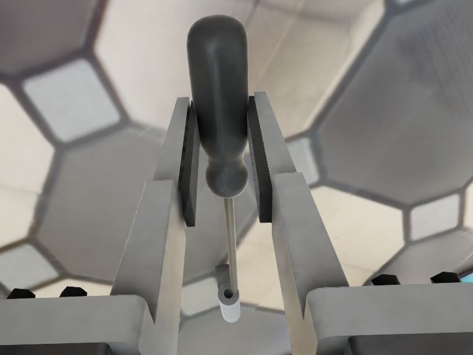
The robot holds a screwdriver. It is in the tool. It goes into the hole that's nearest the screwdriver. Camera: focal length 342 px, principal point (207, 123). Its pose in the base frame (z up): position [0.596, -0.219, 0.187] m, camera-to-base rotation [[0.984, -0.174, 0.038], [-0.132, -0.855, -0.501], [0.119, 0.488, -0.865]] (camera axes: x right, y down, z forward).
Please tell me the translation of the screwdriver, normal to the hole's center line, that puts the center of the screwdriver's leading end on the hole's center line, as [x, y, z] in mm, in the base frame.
[-4.1, 0.2, -0.7]

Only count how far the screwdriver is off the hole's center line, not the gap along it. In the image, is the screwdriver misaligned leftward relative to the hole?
No

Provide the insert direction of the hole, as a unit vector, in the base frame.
[0.00, -0.95, -0.32]

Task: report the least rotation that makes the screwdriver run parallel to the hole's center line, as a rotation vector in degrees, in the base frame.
[7, 0, 1]

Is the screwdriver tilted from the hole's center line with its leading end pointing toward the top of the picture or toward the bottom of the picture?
Down

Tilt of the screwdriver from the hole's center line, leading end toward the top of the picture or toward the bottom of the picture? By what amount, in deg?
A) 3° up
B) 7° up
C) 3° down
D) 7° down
D
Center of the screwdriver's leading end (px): (234, 291)
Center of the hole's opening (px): (228, 293)
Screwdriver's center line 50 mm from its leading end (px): (232, 251)
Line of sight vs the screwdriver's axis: 22°
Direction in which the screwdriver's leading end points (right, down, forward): [0.08, 0.74, 0.66]

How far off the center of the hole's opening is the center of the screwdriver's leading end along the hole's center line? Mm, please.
Hard to tell when looking along the axis: roughly 0 to 11 mm. A look from the side would settle it.
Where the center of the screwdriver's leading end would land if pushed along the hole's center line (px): (235, 293)
